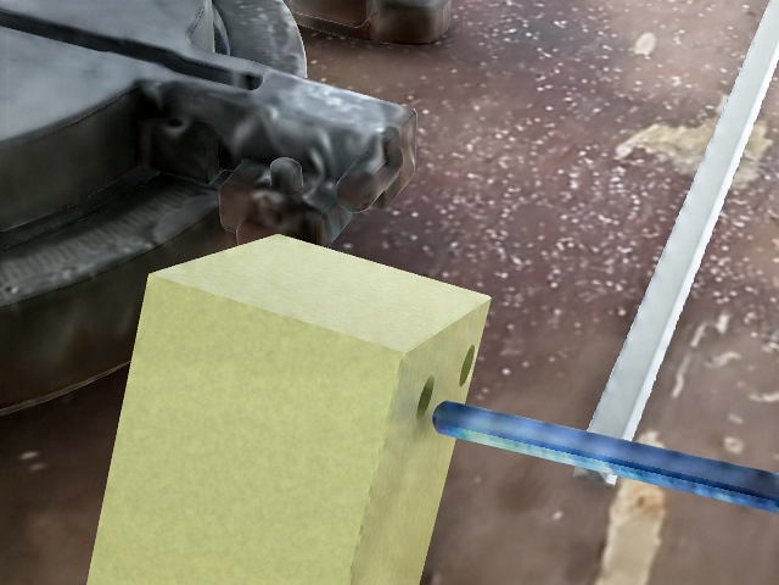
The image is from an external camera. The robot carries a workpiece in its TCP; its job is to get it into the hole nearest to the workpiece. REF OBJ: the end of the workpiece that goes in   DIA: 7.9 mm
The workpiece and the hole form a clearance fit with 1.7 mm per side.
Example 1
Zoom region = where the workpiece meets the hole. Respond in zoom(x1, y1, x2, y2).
zoom(370, 330, 540, 500)
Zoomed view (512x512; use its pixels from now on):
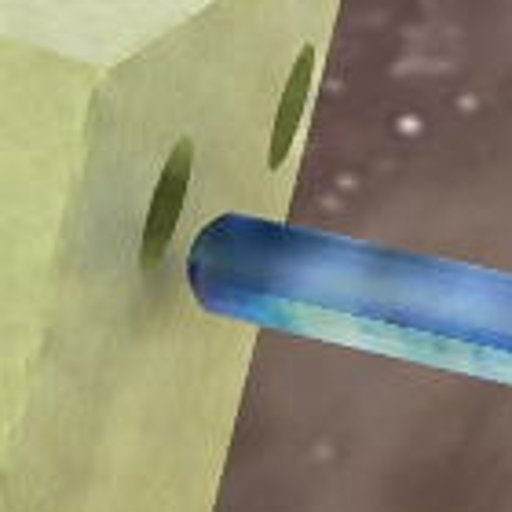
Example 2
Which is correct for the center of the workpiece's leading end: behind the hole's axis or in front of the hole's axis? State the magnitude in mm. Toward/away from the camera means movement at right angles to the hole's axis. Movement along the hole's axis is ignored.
behind, 5.4 mm
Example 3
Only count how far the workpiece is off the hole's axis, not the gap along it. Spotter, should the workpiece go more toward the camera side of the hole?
Yes
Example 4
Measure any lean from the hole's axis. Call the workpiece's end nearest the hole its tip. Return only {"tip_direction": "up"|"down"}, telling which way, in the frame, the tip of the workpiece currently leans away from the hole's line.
{"tip_direction": "down"}
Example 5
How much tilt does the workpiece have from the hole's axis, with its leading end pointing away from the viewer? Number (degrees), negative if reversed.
20.1
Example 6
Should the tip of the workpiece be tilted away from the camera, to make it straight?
No
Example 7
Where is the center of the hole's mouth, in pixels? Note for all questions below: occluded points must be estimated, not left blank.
(166, 205)
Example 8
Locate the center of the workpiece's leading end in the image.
(207, 259)
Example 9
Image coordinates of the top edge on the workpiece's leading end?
(219, 208)
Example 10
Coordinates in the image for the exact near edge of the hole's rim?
(151, 200)
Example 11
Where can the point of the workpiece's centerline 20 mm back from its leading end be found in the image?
(432, 311)
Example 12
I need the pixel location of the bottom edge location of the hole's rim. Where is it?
(143, 277)
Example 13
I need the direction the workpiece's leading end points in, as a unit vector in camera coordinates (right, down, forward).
[-0.82, -0.15, 0.56]
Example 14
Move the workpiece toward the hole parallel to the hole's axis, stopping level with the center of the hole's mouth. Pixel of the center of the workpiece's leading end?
(168, 247)
